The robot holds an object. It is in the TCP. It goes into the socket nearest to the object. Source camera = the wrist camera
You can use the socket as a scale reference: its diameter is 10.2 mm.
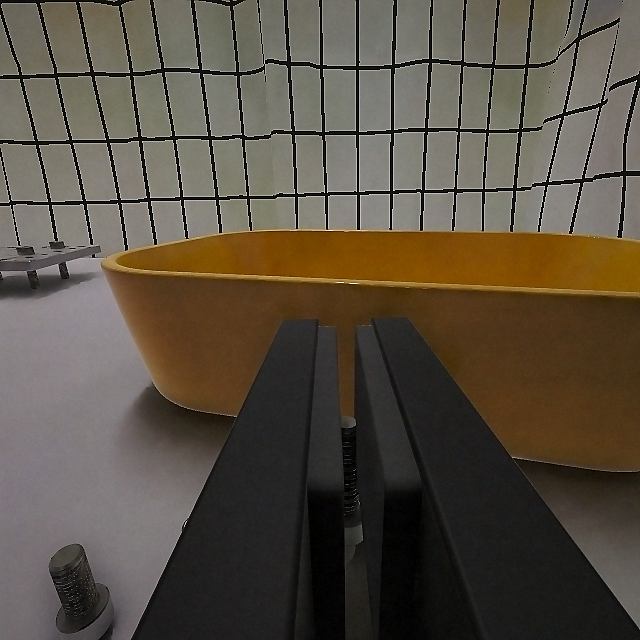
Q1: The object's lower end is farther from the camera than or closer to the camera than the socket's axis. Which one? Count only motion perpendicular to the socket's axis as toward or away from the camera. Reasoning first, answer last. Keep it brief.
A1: Bottom at (347,528), socket at (329,544)
Gap along the axis ≈ 1.2 mm
Pushed straight in, it lands at (347,532)
Its miss has a component of 12.8 px farther from the camera
Scale that way ≈ 4.48 px/mm
Offset = 12.8 / 4.48 = 2.9 mm
Answer: farther

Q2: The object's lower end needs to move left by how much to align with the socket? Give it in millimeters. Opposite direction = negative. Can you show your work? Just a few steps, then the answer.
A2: Bottom at (347,528), socket at (329,544)
Gap along the axis ≈ 1.2 mm
Pushed straight in, it lands at (347,532)
Its miss has a component of 17.3 px right
Scale that way ≈ 4.88 px/mm
Offset = 17.3 / 4.88 = 3.5 mm
Answer: +3.5

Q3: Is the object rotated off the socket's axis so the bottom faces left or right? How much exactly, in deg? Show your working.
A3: Bottom at (347,528)
20 mm back along its center line: (346,449)
If it were straight, that would be at (349,449)
The difference has a component of 2.2 px left
At about 5.31 px/mm, that's 2.2 / 5.31 = 0.4 mm
Its tail end leans asin(0.4 / 20) = 1° that way, so its bottom points right
Answer: 1° right

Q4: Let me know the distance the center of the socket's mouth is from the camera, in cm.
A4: 8.4 cm

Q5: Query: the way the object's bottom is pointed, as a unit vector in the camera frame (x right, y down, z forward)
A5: [0.03, 0.95, 0.32]
